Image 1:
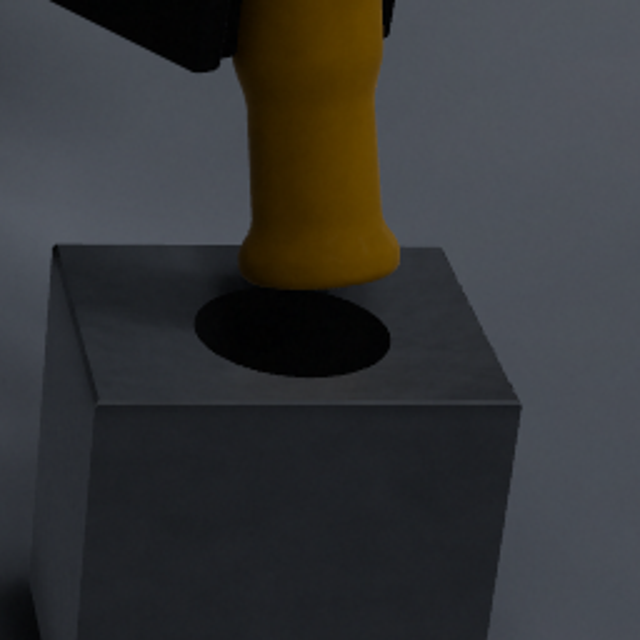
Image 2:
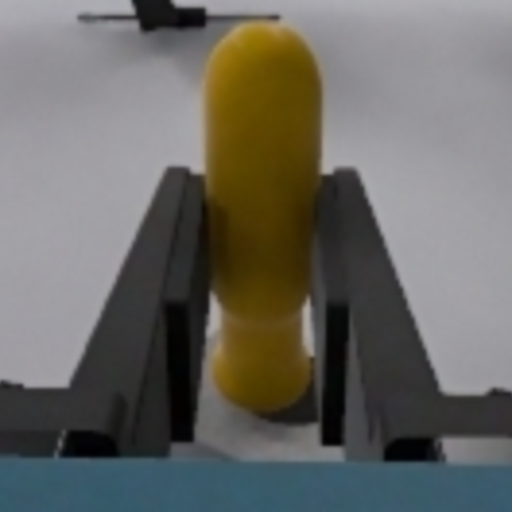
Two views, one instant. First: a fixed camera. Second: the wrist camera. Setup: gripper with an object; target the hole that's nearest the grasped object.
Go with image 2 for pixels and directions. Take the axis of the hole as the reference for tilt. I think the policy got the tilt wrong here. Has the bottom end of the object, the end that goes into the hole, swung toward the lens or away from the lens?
away
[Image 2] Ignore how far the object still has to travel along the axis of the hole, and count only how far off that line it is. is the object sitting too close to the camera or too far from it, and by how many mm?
too close to the camera, 2.9 mm
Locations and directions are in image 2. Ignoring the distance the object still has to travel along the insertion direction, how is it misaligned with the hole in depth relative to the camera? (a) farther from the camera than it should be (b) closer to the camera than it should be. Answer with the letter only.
b
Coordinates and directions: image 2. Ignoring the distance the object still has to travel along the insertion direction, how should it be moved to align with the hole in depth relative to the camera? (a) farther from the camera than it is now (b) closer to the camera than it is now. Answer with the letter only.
a
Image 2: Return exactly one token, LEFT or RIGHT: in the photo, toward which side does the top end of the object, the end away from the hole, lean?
LEFT
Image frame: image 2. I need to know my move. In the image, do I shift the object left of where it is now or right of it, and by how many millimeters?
Right of it, 6.0 mm
